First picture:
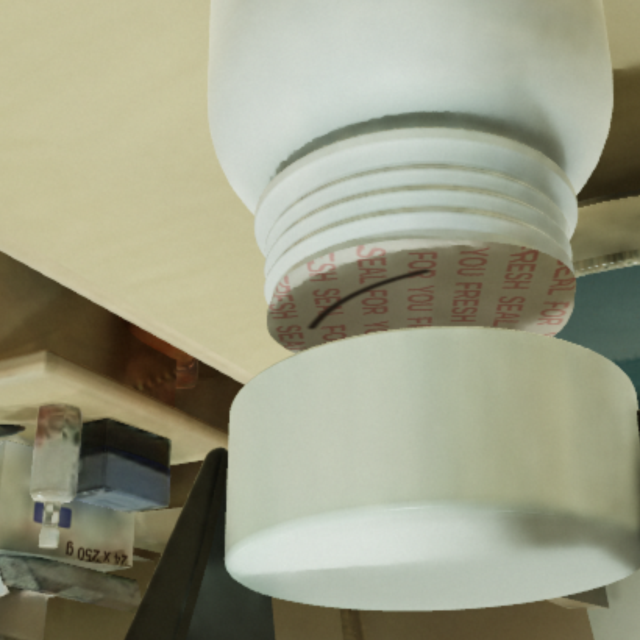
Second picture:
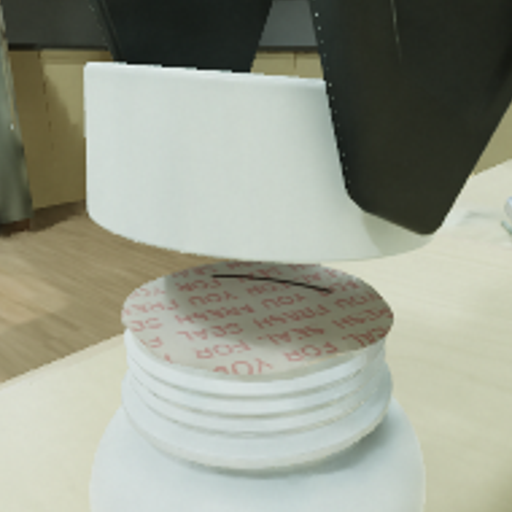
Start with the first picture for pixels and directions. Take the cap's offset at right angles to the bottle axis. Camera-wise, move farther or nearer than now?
Farther

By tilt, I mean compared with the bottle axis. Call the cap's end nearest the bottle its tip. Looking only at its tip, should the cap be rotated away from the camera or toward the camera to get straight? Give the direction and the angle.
Toward the camera, 5°

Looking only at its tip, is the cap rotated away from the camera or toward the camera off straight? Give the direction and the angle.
Away from the camera, 5°
